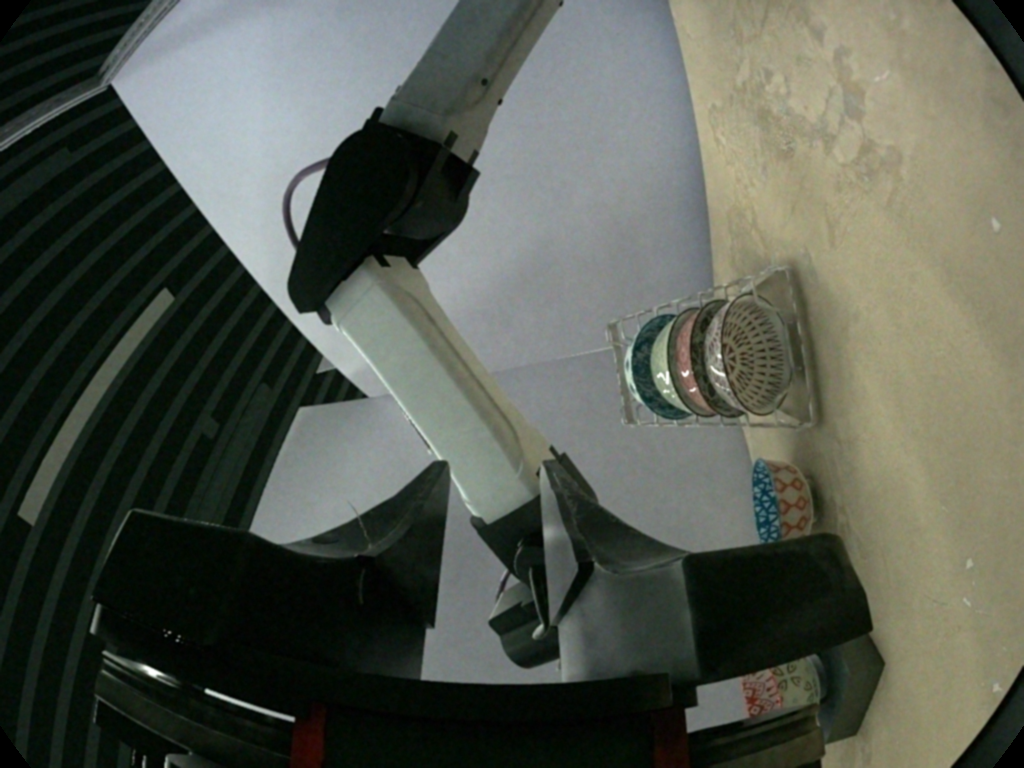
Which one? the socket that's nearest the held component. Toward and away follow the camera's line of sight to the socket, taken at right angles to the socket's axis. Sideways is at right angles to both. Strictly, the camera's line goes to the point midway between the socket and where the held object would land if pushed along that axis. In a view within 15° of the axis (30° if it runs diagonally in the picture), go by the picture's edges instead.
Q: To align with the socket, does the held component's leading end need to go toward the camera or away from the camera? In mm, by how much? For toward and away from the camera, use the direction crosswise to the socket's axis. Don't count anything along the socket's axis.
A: Unclear from this view: somewhere between 1.0 mm toward and 12.0 mm away. I'd look again from closer, or from another side.
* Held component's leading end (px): (816, 674)
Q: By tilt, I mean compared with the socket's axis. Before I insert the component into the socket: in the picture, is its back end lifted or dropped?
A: Dropped
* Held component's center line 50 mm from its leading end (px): (767, 695)
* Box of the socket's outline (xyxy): [810, 645, 829, 704]
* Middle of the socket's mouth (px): (819, 675)
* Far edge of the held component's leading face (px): (807, 677)
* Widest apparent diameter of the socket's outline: 60 px
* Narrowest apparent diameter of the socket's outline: 19 px
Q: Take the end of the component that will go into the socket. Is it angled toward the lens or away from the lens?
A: Away from the lens
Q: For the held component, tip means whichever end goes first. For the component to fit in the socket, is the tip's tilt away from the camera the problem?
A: Yes
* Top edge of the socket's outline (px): (815, 645)
